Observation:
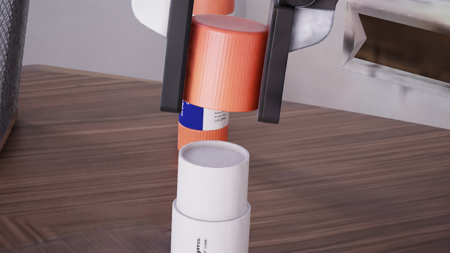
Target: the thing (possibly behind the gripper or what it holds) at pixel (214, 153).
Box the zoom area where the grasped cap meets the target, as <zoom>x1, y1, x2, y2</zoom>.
<zoom>60, 0, 310, 250</zoom>
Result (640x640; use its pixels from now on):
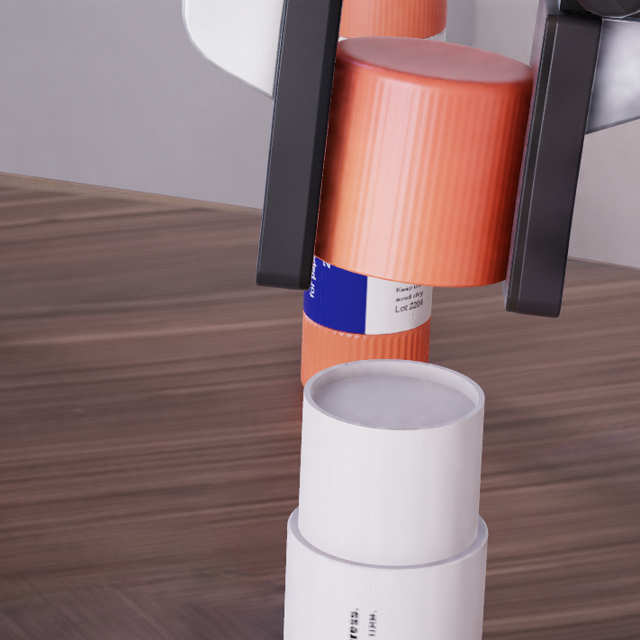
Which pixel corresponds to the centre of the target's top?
(394, 393)
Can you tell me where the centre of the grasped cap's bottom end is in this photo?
(408, 256)
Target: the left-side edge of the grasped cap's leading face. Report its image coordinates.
(301, 241)
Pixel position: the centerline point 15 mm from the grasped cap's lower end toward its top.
(424, 140)
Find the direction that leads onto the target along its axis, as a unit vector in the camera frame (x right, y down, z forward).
[-0.05, 0.93, 0.37]
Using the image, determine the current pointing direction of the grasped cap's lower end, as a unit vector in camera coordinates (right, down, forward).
[-0.14, 0.95, 0.27]
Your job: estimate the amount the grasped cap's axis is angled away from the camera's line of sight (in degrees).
76
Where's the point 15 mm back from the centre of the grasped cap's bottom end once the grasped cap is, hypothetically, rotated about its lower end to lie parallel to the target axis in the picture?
(413, 143)
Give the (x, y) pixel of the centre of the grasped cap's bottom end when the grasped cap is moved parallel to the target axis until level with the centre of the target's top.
(399, 423)
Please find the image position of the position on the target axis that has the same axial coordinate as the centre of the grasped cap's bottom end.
(402, 230)
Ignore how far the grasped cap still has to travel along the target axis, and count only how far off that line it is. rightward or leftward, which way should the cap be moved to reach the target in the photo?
leftward
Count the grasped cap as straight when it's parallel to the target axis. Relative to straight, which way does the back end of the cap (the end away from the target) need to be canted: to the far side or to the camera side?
Camera side
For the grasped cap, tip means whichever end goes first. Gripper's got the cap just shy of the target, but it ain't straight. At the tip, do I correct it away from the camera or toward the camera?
Away
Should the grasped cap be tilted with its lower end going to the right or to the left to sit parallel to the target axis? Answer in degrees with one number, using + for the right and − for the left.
+5
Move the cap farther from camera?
Yes
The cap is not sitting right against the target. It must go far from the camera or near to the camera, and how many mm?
Far from the camera, by 9.5 mm.
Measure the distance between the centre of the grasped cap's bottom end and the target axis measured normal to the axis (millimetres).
9.5
